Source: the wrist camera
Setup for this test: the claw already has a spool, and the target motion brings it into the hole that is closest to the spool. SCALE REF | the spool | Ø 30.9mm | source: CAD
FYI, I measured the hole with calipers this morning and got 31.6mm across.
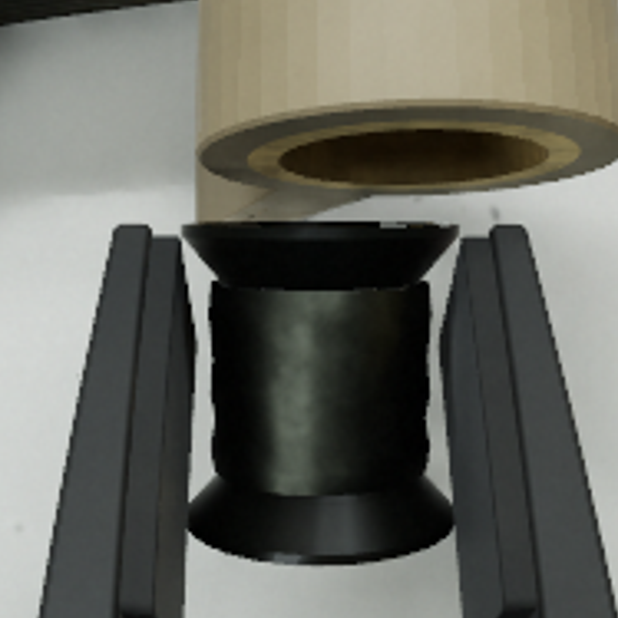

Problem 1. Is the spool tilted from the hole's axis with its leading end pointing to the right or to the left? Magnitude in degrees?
1° right

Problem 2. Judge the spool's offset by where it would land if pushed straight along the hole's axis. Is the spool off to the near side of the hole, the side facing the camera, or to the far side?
near

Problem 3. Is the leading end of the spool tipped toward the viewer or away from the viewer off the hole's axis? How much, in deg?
9° toward

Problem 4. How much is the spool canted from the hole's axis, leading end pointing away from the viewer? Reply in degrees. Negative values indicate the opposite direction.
-9

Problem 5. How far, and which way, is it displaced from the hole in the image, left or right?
10.8 mm left

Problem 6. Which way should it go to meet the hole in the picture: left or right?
Right

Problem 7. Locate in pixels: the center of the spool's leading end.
x=319, y=223

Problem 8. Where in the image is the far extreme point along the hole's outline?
x=408, y=185

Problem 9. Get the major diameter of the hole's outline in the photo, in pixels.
271

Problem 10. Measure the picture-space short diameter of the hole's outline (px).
55

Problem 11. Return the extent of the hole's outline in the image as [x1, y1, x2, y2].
[278, 129, 549, 184]

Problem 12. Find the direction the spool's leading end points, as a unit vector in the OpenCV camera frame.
[0.00, -1.00, -0.03]

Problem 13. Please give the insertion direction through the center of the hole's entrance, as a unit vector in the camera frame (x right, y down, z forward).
[-0.02, -0.99, 0.12]

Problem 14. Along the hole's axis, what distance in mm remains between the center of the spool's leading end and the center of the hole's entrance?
7.8 mm

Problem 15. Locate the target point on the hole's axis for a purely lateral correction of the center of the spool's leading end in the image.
x=415, y=227

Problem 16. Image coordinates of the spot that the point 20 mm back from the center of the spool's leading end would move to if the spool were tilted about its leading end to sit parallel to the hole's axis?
x=322, y=404
